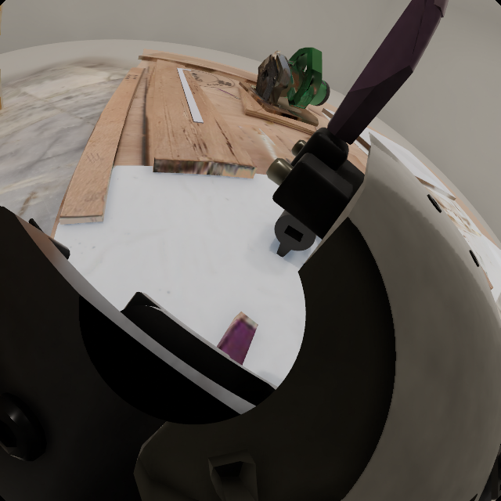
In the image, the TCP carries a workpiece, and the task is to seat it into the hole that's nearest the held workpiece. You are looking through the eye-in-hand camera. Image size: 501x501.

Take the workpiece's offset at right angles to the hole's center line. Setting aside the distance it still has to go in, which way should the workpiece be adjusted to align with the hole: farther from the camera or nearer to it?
Nearer
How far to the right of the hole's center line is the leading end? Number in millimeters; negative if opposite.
-0.2
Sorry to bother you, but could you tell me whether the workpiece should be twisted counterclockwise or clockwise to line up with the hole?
Counterclockwise
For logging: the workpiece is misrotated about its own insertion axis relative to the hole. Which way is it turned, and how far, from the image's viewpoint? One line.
clockwise 8.2 degrees
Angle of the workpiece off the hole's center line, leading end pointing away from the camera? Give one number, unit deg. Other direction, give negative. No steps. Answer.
12.0
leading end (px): (246, 320)
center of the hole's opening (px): (294, 233)
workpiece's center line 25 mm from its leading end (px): (231, 349)
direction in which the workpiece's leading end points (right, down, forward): [0.32, -0.46, 0.83]
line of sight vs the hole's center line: 37.1 deg
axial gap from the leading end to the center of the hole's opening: 98.8 mm
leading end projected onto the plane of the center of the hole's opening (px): (292, 236)
